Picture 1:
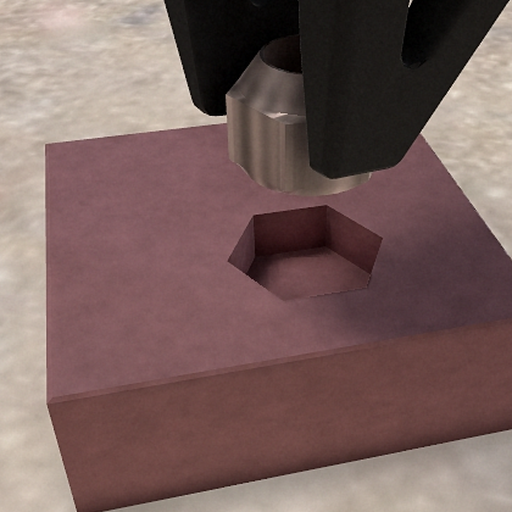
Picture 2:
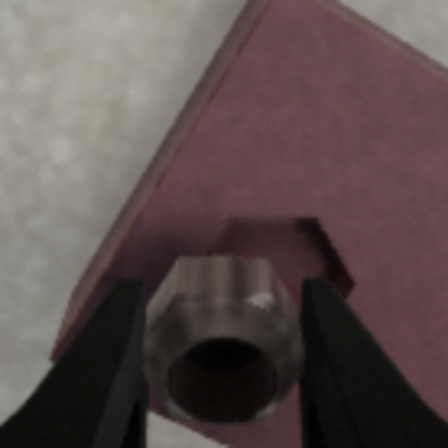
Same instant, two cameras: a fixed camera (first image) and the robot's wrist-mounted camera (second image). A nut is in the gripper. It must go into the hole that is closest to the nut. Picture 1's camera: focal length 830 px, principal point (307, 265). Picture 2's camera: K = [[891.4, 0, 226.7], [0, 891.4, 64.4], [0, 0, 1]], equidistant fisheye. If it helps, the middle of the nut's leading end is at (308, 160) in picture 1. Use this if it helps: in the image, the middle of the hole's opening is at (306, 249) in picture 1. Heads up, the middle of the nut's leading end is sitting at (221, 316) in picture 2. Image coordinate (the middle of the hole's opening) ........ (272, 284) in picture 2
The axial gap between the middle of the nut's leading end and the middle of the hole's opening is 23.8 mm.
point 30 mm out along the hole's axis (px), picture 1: (307, 83)
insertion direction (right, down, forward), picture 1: [0.00, 0.78, 0.62]
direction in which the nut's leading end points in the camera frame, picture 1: [-0.01, 0.80, 0.61]
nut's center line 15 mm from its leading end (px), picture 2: (222, 380)
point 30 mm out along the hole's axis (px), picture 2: (282, 388)
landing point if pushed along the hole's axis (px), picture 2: (222, 242)
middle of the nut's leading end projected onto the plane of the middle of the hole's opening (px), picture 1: (307, 291)
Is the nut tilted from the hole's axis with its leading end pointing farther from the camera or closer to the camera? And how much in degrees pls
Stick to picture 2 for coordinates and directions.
closer, 1°
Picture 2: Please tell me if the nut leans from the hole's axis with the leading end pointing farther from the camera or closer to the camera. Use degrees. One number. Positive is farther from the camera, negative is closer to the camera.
-1
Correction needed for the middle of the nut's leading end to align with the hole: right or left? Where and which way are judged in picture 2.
right
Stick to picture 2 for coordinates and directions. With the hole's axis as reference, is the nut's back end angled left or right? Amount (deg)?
0°
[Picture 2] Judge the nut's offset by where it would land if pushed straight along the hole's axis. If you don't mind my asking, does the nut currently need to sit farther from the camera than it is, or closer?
farther
